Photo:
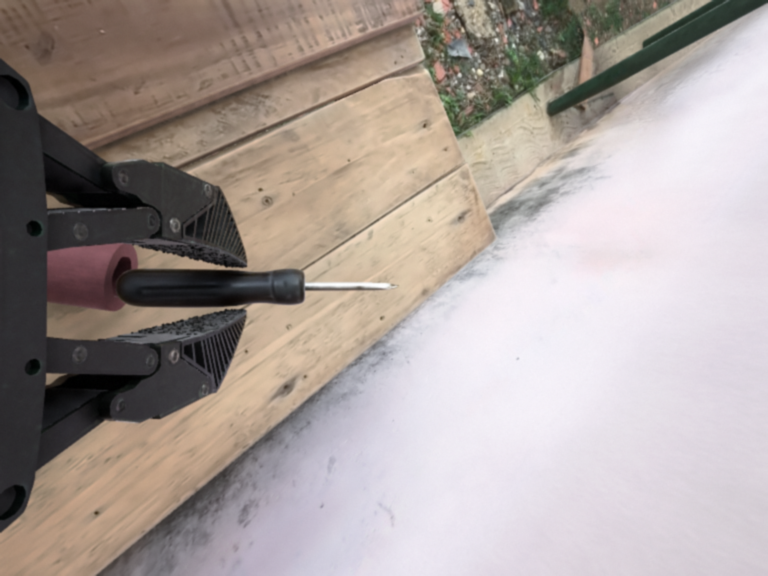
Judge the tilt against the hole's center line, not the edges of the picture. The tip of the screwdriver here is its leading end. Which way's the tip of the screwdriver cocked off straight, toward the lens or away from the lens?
Away

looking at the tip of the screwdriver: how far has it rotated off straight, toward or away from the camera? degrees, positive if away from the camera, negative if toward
+3°

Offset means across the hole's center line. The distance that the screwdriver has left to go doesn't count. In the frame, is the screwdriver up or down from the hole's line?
It's down from the line in the frame.

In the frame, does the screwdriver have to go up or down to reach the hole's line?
It has to go up in the frame.

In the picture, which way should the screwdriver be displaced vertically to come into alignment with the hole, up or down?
Up

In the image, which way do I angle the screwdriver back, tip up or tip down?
Tip up

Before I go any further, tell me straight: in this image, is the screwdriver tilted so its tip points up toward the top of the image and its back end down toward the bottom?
No

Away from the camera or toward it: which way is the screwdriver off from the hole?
toward
